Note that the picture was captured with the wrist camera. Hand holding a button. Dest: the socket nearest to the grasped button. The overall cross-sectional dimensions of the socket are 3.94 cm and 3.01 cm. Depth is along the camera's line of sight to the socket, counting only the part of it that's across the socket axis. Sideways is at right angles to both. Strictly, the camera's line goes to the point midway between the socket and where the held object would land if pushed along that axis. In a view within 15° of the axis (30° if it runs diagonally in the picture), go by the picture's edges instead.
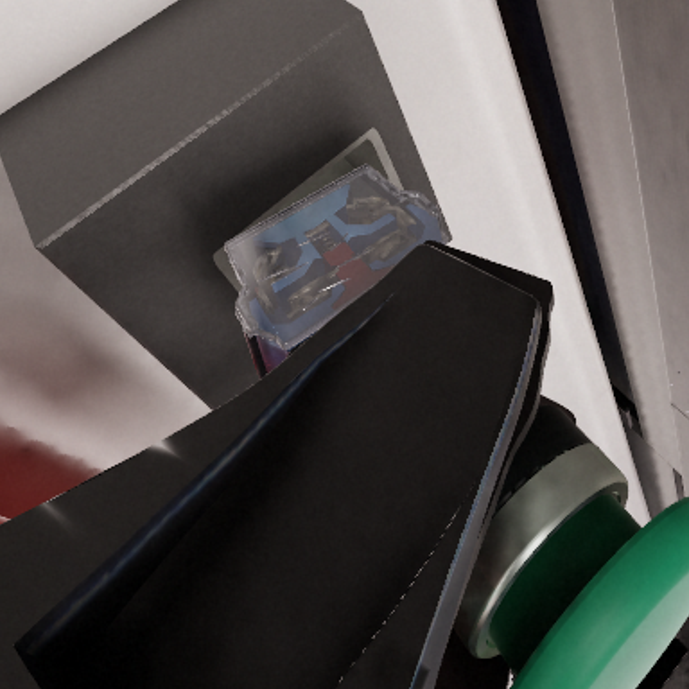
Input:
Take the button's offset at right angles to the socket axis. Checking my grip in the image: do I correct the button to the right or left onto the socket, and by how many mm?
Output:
Right, 4.6 mm
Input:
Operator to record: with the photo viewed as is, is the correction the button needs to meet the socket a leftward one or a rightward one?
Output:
Rightward
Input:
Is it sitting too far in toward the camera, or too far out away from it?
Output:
Too far in toward the camera
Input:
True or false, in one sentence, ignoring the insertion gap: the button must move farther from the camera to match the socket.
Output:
True, it must move farther from the camera.
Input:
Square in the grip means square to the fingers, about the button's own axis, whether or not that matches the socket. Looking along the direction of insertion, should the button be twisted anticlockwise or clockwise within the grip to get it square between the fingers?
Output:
anticlockwise
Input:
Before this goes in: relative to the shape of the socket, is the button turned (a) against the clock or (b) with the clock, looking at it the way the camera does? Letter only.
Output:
b
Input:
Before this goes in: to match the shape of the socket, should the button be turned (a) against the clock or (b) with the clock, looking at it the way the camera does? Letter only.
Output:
a
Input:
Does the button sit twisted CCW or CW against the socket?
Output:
It sits twisted 13° CW.
